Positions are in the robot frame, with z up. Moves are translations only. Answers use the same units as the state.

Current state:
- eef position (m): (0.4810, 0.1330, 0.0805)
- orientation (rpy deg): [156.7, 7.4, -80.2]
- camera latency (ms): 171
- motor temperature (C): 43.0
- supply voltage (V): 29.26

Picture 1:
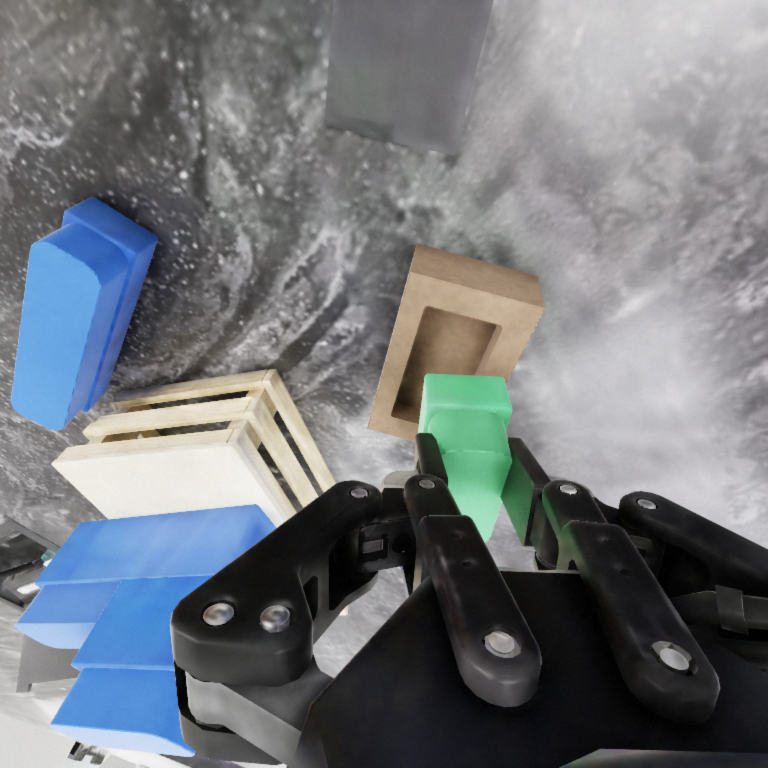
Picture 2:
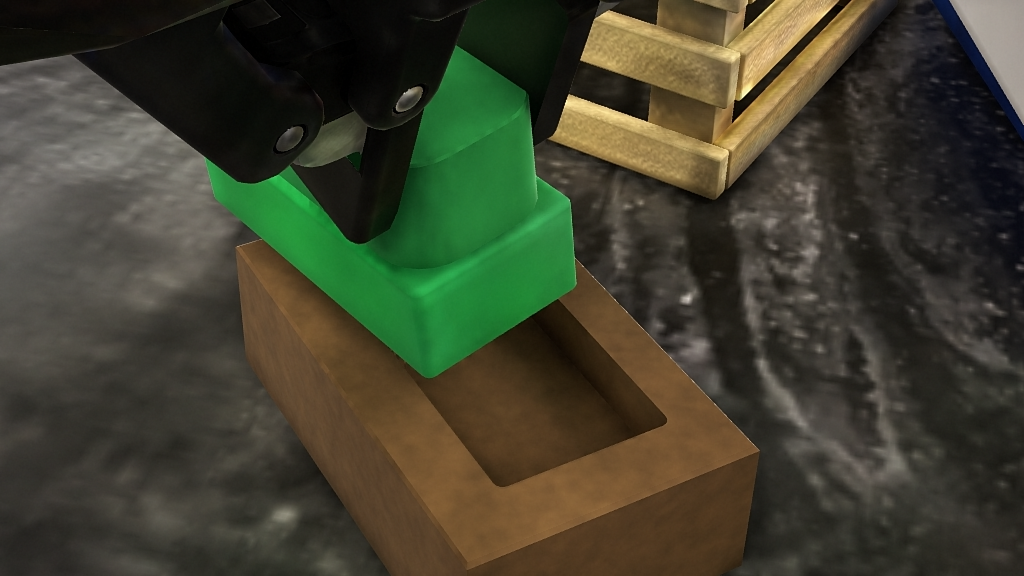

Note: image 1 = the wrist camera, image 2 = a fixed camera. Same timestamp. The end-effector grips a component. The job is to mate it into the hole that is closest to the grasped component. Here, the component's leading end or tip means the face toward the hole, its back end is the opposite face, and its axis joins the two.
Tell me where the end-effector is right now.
(0.4810, 0.1330, 0.0805)
